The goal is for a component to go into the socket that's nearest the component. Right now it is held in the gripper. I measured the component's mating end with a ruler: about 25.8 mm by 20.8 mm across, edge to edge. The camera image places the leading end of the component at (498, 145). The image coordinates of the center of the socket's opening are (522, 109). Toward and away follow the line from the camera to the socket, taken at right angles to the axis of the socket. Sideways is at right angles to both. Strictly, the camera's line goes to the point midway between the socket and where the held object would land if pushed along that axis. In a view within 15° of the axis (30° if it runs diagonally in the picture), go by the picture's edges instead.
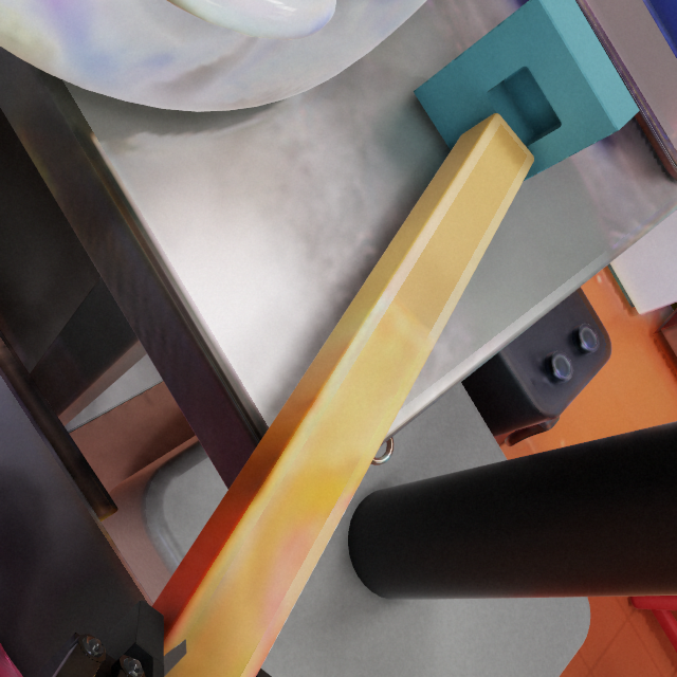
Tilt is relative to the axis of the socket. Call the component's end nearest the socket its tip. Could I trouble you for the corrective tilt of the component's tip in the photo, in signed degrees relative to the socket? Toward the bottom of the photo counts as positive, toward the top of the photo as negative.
+13°

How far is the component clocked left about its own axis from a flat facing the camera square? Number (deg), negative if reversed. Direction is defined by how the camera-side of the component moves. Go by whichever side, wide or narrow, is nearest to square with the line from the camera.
-24

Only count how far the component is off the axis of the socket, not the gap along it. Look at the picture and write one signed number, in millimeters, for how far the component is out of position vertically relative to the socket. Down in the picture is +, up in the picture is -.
+5 mm

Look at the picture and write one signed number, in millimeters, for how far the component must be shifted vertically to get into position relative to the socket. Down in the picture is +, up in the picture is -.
-5 mm

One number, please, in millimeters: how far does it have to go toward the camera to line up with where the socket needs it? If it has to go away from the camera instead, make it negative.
+17 mm
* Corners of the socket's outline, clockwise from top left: (484, 93), (526, 64), (563, 125), (519, 150)
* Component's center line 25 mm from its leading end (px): (477, 181)
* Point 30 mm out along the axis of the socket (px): (485, 138)
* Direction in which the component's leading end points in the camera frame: [0.45, -0.70, 0.55]
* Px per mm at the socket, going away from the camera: 2.3
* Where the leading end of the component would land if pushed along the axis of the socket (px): (502, 142)
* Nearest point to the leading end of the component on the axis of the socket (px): (519, 112)
